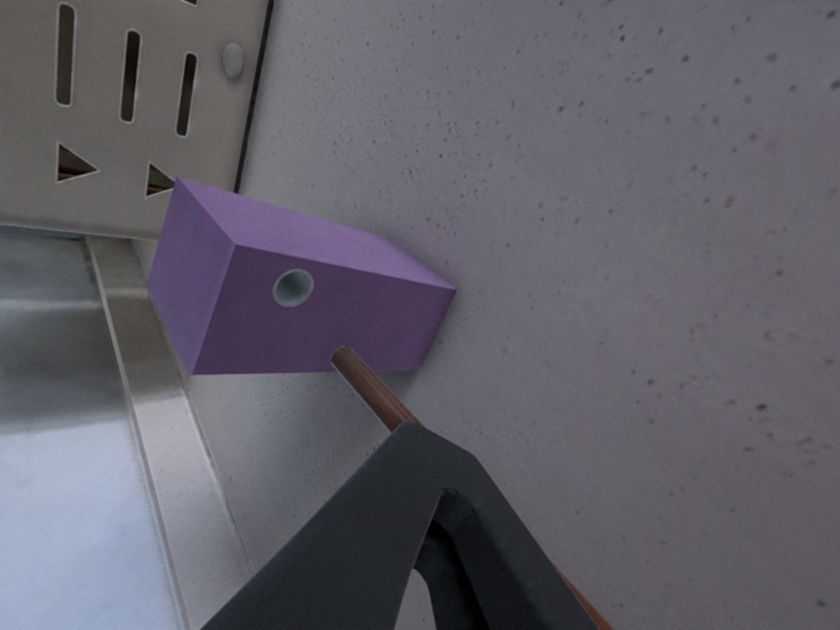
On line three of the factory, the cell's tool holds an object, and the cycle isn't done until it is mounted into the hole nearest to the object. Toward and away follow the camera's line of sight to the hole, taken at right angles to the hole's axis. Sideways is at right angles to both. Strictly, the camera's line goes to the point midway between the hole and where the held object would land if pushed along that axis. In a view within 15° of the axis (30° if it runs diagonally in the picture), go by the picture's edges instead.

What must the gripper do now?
Tilt the object's rear end 14° to the near side, pivoting on its leading end. Move the object 2 mm right and 2 mm to the far side. Then push it straight in.
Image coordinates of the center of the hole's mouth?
(293, 288)
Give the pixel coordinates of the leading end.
(338, 353)
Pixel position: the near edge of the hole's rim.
(283, 276)
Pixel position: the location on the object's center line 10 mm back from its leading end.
(370, 388)
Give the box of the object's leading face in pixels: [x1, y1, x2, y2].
[328, 343, 348, 362]
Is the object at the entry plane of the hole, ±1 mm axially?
no
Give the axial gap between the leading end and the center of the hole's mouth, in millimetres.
27 mm
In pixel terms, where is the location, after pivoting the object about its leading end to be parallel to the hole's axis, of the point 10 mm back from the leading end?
(366, 383)
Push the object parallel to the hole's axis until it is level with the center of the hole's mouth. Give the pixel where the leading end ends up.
(281, 288)
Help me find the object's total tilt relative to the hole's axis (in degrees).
14°
